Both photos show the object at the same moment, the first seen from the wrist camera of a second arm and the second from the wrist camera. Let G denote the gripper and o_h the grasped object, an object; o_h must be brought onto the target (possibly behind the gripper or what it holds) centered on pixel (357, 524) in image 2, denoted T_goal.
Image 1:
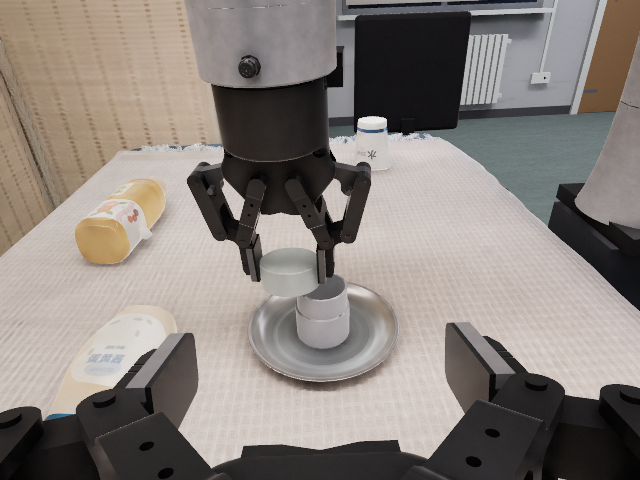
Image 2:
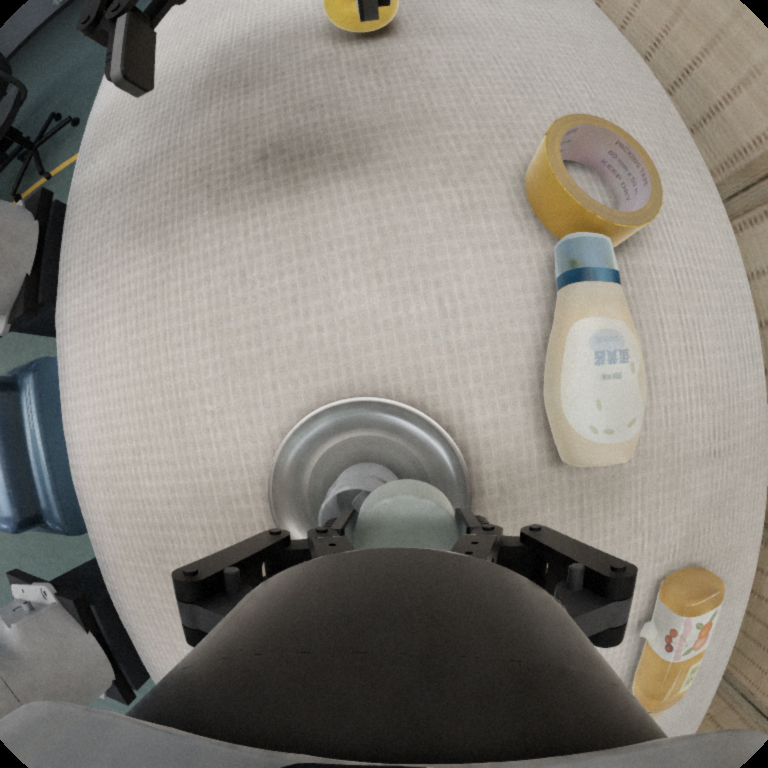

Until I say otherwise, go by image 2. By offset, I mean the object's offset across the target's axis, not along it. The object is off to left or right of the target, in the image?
Right

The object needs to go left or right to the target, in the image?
Left

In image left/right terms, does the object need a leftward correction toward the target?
Yes

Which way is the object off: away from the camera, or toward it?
toward

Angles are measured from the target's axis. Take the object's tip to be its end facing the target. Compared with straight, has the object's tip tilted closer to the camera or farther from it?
Closer to the camera.

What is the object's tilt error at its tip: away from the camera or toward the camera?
The tip is off by 6° toward the camera.
